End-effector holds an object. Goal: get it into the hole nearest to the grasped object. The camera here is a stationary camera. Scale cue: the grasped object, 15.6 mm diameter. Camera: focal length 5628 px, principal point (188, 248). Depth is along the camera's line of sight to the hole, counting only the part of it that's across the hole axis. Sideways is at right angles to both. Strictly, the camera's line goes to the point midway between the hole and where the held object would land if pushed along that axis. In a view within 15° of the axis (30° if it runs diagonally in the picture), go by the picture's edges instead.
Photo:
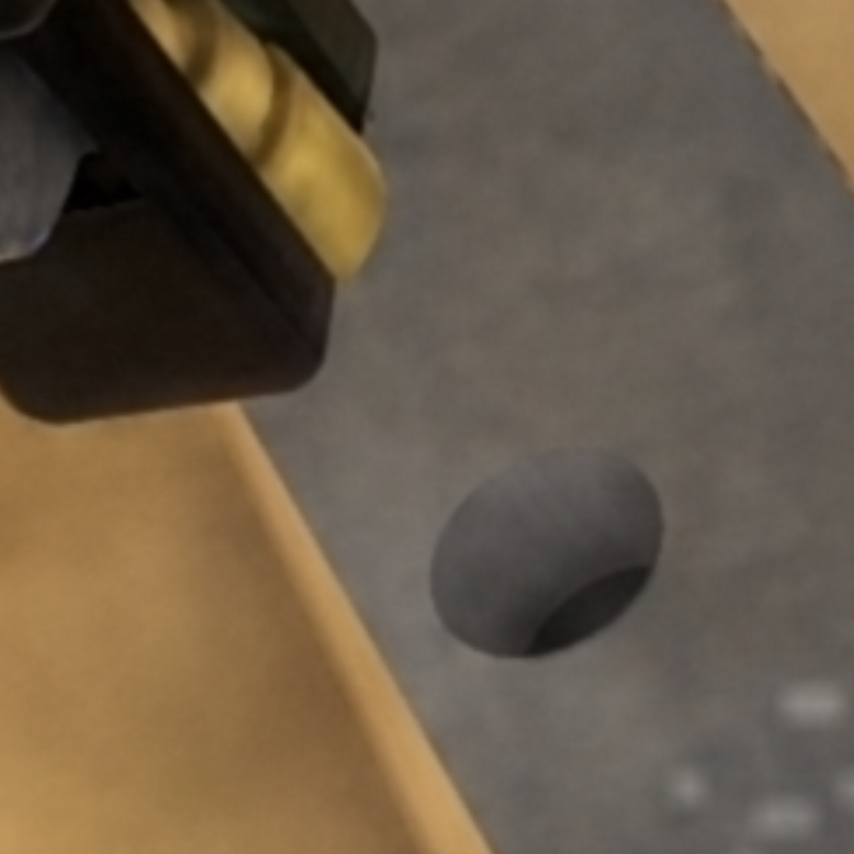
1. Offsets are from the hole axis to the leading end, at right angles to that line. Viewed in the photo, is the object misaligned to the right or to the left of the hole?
Left
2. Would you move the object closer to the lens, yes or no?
Yes
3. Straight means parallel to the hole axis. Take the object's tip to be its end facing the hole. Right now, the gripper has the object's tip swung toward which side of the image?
Right
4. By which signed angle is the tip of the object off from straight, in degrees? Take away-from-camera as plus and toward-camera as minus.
-2.0°
